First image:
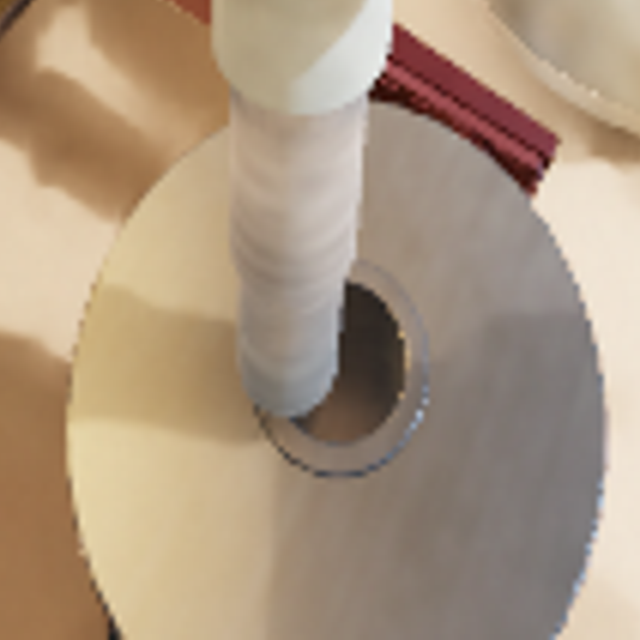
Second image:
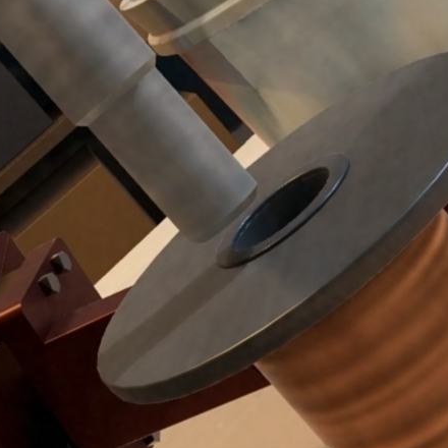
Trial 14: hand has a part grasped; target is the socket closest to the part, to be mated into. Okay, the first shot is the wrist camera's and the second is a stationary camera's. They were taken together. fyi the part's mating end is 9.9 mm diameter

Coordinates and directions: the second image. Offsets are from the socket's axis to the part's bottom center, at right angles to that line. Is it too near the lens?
Yes
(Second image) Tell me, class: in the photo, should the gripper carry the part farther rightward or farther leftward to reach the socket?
It should carry it farther rightward.
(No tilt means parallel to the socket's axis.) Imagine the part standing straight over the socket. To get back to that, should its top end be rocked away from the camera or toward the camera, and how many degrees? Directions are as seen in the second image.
Toward the camera, 7.2 degrees.
